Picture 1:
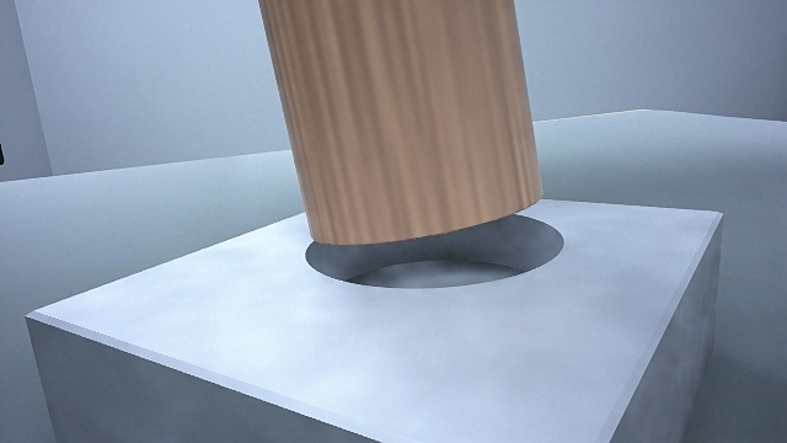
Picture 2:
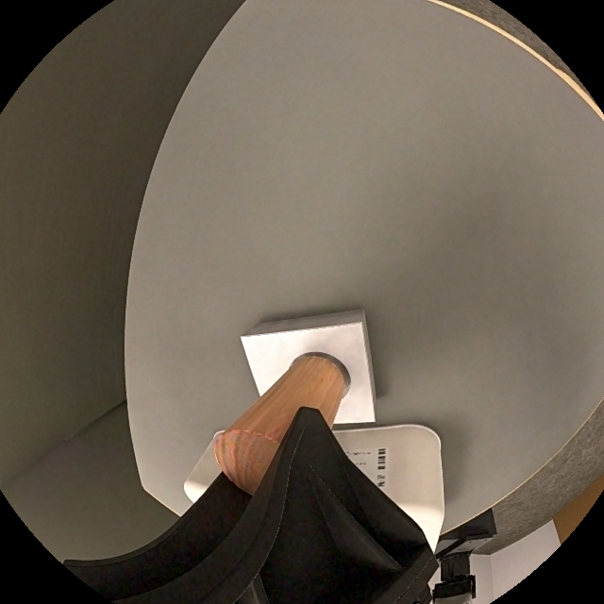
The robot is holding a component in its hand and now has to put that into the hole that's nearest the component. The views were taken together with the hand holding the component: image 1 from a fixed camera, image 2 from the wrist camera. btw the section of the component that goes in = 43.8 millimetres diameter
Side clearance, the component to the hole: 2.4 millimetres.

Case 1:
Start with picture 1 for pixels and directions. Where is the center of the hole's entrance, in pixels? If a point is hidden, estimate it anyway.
[432, 241]
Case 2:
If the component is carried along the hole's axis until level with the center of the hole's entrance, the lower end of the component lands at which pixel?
[427, 242]
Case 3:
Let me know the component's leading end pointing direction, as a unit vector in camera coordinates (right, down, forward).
[0.19, 0.97, 0.17]
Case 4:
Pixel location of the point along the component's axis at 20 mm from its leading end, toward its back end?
[405, 106]
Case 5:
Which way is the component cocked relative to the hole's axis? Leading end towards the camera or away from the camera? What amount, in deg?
5° towards
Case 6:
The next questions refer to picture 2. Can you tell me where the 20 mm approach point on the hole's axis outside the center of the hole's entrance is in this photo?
[312, 395]
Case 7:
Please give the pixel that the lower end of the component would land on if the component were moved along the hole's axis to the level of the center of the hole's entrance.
[317, 379]
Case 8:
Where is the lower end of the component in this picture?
[315, 383]
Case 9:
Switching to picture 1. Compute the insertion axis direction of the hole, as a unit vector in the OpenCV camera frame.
[0.07, 0.96, 0.26]
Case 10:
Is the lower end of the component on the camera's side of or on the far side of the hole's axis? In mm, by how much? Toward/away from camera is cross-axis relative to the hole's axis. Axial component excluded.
0 mm
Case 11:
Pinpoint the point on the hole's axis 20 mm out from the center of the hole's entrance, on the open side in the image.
[426, 136]
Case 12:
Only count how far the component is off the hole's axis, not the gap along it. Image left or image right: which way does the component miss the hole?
Image left
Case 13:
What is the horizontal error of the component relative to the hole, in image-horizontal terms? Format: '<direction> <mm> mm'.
left 1 mm
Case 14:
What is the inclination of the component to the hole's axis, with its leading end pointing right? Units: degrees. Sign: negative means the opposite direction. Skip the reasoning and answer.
7
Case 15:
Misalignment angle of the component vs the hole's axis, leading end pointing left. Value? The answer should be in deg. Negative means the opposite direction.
-7
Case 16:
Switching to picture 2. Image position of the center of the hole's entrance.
[318, 380]
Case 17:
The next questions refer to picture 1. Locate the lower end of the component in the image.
[425, 213]
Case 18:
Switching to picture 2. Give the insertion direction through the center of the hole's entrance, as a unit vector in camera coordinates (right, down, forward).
[0.28, -0.26, 0.93]
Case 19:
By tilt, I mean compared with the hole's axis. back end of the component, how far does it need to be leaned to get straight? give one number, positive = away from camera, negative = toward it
+7°
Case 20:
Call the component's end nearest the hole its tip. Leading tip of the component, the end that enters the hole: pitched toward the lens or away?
Away
